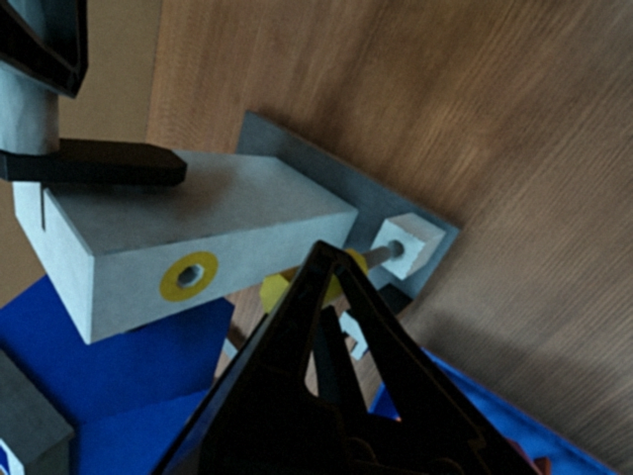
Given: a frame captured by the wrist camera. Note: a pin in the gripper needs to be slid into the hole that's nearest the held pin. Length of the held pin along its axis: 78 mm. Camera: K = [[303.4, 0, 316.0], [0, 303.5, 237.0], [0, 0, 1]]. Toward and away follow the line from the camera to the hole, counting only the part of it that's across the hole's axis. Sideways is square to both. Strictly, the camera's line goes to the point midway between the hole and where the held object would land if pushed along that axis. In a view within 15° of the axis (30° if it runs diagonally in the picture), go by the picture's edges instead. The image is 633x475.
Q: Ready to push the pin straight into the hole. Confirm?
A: Not yet. Shift the pin 1.7 mm away from the camera. Then guide it straight in.
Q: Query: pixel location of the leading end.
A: x=387, y=251
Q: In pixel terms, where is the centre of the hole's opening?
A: x=394, y=249
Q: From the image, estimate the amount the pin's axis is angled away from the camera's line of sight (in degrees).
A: 27°
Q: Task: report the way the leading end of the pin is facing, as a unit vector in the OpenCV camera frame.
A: [0.61, -0.15, 0.78]
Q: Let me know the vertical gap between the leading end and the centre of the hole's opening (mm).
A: 11.1 mm
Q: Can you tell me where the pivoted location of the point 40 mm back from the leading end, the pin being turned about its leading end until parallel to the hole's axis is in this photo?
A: x=345, y=270
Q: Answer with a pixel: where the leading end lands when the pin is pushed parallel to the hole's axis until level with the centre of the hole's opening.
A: x=396, y=247
